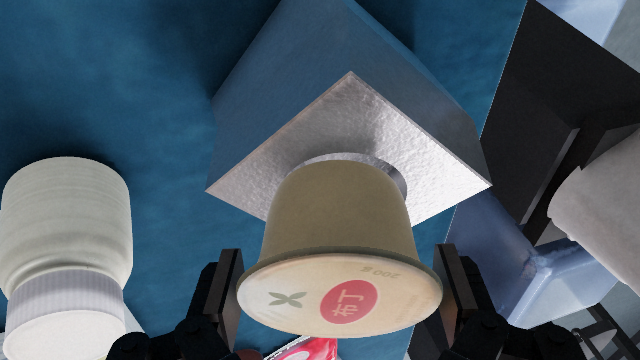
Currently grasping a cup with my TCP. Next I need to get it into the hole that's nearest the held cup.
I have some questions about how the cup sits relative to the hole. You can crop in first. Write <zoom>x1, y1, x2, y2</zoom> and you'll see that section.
<zoom>180, 0, 540, 360</zoom>
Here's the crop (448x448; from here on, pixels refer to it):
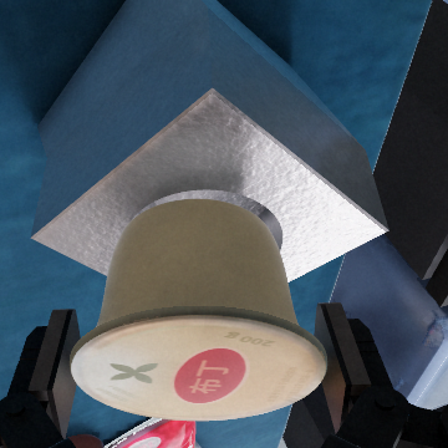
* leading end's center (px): (195, 244)
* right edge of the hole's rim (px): (282, 241)
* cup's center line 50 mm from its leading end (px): (197, 377)
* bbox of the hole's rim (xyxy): [124, 189, 282, 287]
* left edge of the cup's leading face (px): (121, 245)
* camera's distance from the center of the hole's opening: 23.7 cm
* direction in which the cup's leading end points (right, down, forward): [0.01, -0.79, 0.61]
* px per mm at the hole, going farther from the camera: 1.5

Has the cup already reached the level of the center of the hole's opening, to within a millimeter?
no
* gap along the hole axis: 16.3 mm
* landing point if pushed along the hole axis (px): (195, 209)
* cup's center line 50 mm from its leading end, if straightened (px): (198, 374)
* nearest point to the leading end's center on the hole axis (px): (204, 277)

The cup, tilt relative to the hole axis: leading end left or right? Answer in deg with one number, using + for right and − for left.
0

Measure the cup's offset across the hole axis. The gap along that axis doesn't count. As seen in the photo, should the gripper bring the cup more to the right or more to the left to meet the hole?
It should bring it more to the right.

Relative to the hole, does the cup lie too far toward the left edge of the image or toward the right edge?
It lies too far toward the left edge.

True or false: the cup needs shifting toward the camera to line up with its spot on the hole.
False

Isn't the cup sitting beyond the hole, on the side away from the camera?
No

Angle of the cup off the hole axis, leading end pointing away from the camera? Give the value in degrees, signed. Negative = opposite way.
-2
